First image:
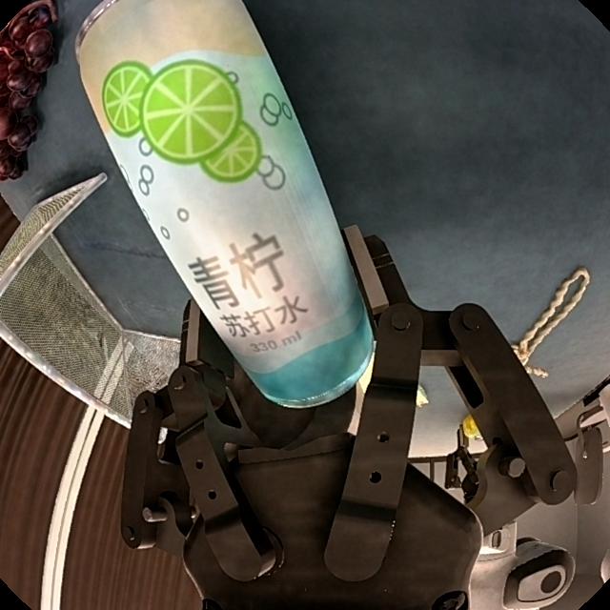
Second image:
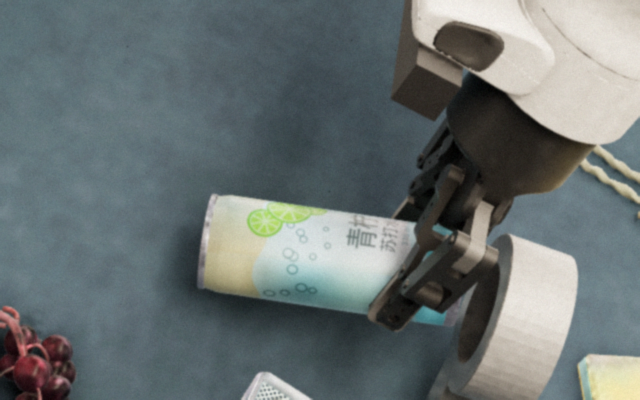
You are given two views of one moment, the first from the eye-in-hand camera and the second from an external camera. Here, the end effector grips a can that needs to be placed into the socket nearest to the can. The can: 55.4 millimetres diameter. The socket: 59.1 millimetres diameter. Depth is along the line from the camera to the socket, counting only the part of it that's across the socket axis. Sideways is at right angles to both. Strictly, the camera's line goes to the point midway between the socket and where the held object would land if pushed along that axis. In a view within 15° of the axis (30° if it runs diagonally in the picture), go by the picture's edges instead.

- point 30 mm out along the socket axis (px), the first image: [227, 366]
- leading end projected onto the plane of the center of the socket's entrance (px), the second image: [475, 284]
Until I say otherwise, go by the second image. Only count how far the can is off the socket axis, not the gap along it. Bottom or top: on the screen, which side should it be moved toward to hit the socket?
bottom
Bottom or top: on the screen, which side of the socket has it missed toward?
top
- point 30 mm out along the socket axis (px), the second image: [427, 294]
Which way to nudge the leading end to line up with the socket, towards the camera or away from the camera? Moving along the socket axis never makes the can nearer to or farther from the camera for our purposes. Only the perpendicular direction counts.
towards
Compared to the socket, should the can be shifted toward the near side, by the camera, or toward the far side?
Toward the near side, 28.3 mm.
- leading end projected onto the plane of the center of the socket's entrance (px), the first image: [319, 366]
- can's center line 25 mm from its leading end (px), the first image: [292, 314]
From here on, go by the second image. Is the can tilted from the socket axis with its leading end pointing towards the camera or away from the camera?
towards
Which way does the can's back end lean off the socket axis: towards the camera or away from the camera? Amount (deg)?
8° away
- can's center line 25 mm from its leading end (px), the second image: [417, 272]
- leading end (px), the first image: [313, 357]
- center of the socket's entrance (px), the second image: [478, 312]
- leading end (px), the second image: [460, 278]
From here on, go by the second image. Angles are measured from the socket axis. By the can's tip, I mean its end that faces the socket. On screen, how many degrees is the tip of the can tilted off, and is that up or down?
11°, up
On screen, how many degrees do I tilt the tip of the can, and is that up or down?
11°, down
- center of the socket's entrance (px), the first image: [260, 395]
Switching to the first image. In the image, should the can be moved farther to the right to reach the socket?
No
